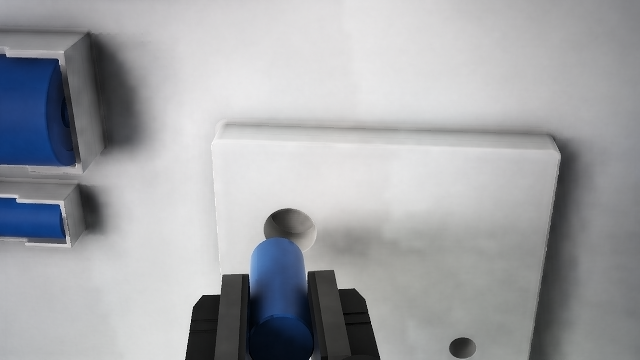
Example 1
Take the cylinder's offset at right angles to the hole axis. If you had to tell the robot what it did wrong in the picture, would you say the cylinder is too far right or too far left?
I'd say it's too far left.
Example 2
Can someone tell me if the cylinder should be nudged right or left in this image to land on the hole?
It should be nudged right.
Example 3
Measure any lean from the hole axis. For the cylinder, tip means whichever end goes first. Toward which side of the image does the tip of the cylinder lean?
Left
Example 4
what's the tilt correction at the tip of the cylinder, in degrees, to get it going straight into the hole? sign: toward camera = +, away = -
+11°
